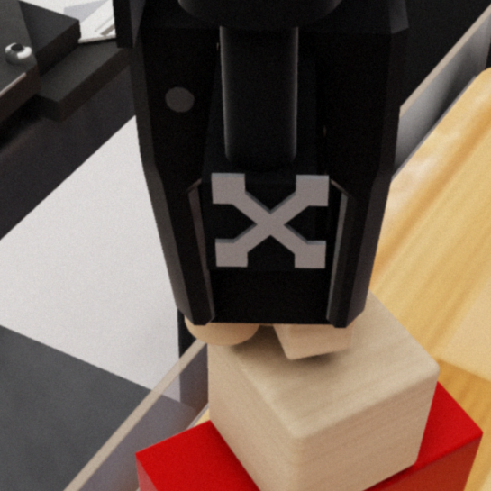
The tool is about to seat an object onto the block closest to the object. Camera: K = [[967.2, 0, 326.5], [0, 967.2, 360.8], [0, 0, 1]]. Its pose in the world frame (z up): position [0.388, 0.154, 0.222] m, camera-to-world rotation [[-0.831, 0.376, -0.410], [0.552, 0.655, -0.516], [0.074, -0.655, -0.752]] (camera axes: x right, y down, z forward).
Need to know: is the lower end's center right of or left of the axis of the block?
left

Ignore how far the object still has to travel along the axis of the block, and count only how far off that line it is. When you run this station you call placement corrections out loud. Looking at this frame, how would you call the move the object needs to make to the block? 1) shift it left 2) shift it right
2

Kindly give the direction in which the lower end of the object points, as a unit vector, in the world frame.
[0.04, 0.02, -1.00]

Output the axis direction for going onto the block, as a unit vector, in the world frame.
[0.00, 0.00, -1.00]

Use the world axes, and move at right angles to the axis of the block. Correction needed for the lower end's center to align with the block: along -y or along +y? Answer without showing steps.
+y

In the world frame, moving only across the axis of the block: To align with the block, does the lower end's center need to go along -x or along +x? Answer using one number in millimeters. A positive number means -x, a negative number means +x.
5

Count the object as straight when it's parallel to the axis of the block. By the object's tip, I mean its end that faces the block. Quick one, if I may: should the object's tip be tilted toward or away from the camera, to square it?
Away

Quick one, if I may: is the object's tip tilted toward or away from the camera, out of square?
Toward

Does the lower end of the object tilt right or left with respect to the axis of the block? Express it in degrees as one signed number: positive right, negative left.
-1

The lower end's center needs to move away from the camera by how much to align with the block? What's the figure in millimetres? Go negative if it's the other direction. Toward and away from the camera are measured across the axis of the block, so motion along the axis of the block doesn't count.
-5

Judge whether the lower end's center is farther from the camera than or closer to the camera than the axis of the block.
farther
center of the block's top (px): [323, 339]
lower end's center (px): [266, 299]
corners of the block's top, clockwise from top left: [203, 315], [345, 258], [444, 364], [297, 435]
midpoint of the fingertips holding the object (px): [274, 248]
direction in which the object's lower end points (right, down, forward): [-0.09, 0.68, 0.72]
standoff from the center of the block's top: 3 mm
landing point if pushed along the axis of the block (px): [266, 312]
